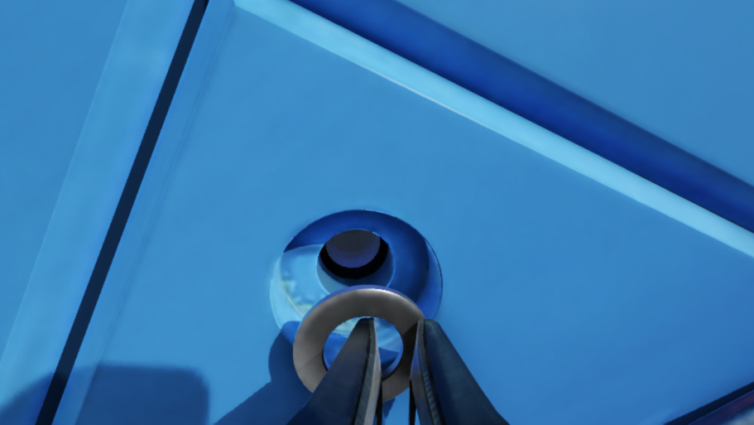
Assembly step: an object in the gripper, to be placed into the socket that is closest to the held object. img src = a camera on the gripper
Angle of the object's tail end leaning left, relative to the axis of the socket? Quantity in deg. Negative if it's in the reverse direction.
-1.5

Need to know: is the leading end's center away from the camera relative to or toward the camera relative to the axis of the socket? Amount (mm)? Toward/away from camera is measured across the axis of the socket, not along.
Away, 8.6 mm

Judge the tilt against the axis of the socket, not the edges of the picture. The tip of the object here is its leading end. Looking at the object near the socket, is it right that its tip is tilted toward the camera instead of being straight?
Yes

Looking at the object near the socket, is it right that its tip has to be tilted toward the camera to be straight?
No
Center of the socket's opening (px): (358, 291)
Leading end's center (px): (362, 344)
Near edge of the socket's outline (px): (350, 209)
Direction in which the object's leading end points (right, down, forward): [-0.15, -0.29, 0.95]
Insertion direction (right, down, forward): [-0.12, -0.22, 0.97]
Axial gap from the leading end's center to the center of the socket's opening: 8.1 mm
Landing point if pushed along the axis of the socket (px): (360, 325)
